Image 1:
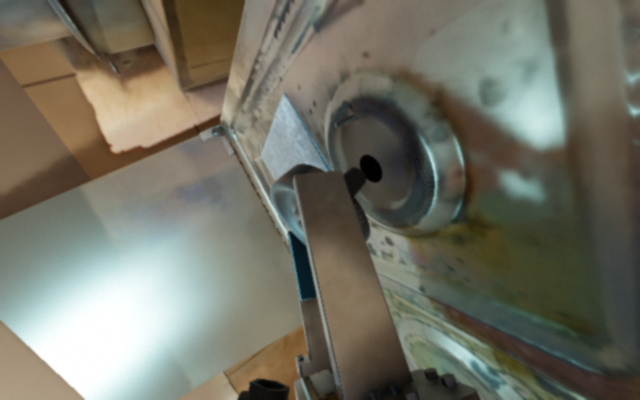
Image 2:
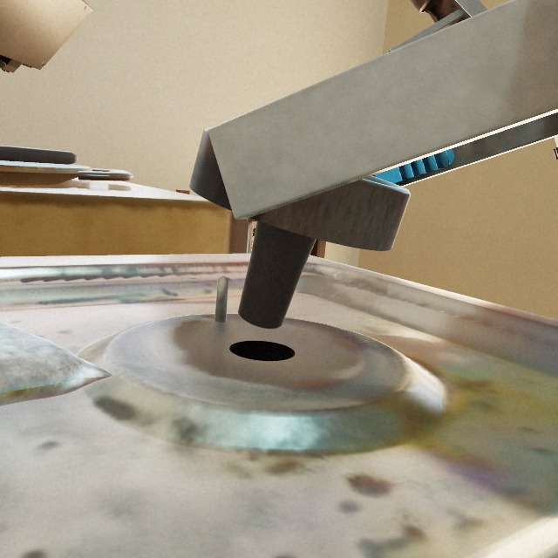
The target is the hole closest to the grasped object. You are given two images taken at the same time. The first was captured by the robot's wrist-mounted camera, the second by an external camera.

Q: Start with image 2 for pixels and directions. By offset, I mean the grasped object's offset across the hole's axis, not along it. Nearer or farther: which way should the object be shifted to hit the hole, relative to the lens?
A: Farther
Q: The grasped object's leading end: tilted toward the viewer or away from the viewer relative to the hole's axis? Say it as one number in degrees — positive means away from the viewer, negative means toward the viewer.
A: 4
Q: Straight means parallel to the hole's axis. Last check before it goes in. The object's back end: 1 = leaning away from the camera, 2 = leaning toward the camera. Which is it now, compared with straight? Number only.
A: 2
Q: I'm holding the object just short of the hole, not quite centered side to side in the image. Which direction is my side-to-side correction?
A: Rightward.
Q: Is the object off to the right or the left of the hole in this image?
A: The left
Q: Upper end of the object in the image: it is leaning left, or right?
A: right
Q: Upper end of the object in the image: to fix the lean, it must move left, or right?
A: left
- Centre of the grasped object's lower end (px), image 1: [358, 175]
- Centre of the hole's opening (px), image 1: [370, 168]
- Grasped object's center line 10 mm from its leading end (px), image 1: [349, 184]
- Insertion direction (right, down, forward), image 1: [0.79, -0.48, 0.39]
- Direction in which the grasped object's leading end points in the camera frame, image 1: [0.64, -0.62, 0.45]
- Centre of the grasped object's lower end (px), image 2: [259, 320]
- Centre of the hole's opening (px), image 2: [262, 350]
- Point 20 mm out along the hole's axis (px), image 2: [267, 289]
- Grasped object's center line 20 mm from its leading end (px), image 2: [277, 261]
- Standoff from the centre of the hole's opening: 10 mm
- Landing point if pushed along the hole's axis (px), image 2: [256, 351]
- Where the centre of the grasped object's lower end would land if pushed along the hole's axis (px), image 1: [368, 169]
